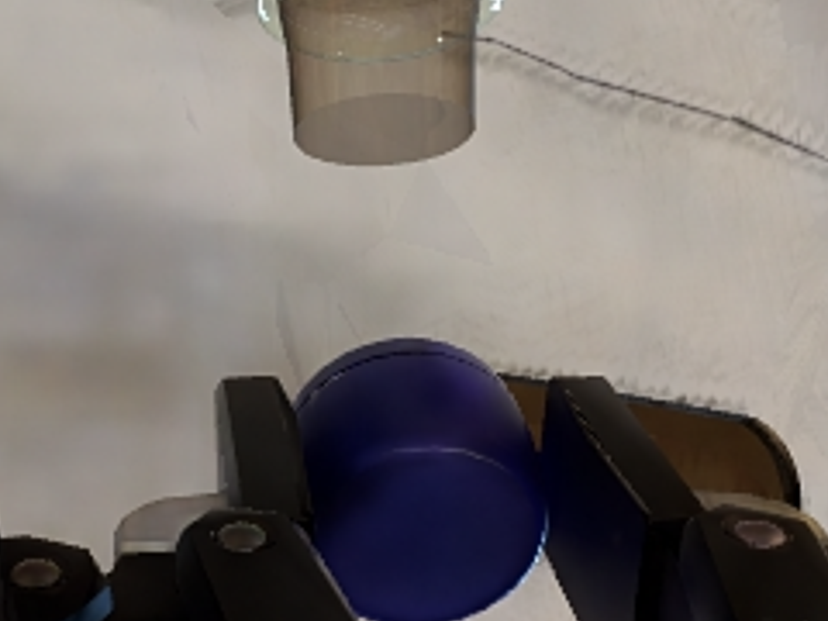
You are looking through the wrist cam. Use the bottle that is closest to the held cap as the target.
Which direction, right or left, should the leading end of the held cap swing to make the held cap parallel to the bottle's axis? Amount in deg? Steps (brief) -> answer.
Leading end at (398, 433)
20 mm back along its center line: (422, 531)
If it were straight, that would be at (404, 591)
The difference has a component of 19.6 px right
At about 8.43 px/mm, that's 19.6 / 8.43 = 2.3 mm
Its rear end leans asin(2.3 / 20) = 7° that way, so its leading end points left
=> Right, 7°

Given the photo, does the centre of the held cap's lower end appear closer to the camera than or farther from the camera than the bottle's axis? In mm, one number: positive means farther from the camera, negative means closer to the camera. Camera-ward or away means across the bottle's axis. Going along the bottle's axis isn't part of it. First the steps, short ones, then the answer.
Leading end at (398, 433), bottle at (383, 133)
Gap along the axis ≈ 37.0 mm
Pushed straight on, it lands at (388, 166)
Its miss has a component of 32.9 px farther from the camera
Scale that way ≈ 3.03 px/mm
Offset = 32.9 / 3.03 = 10.9 mm
=> 10.9

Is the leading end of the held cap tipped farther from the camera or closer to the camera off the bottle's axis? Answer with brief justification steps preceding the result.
If it were straight, the held cap would be seen about 78° from end-on
It's seen about 36° from end-on
Its rear end leans 78 - 36 = 42° closer to the camera, so its leading end points farther from the camera
=> Farther

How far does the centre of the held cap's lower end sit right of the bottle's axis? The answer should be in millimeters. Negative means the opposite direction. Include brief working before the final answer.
Leading end at (398, 433), bottle at (383, 133)
Gap along the axis ≈ 37.0 mm
Pushed straight on, it lands at (388, 166)
Its miss has a component of 3.9 px right
Scale that way ≈ 7.69 px/mm
Offset = 3.9 / 7.69 = 0.5 mm
=> 0.5
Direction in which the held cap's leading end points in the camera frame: [0.00, -0.52, 0.86]
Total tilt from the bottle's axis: 43°
